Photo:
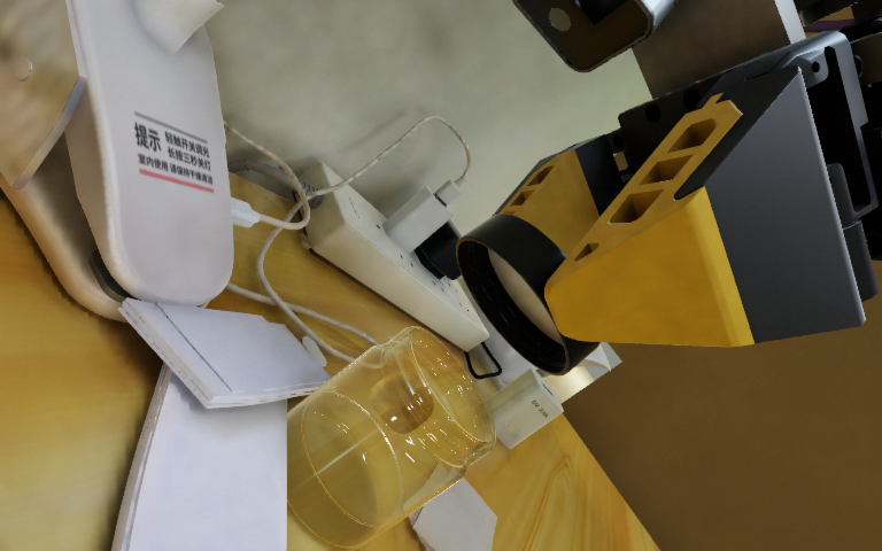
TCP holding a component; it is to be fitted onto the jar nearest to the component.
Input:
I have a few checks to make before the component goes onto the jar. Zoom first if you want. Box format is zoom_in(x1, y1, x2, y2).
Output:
zoom_in(280, 130, 620, 470)
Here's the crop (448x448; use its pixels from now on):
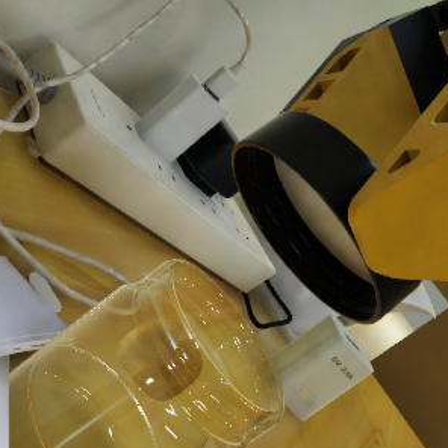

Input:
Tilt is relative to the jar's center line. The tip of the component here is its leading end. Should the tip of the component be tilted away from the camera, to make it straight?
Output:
Yes

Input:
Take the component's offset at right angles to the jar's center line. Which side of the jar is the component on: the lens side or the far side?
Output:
the lens side

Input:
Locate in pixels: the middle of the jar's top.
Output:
(228, 333)

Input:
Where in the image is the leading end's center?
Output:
(297, 236)

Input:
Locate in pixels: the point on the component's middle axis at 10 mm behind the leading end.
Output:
(330, 211)

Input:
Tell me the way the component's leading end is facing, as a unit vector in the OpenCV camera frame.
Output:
[-0.79, 0.56, -0.23]

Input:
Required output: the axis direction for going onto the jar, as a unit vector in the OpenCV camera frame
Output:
[-0.77, 0.61, 0.17]

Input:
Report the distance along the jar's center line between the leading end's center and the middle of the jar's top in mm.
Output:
27.7 mm

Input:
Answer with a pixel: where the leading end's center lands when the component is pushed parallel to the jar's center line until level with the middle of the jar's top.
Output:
(202, 307)

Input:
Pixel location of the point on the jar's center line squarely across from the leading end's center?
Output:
(321, 265)
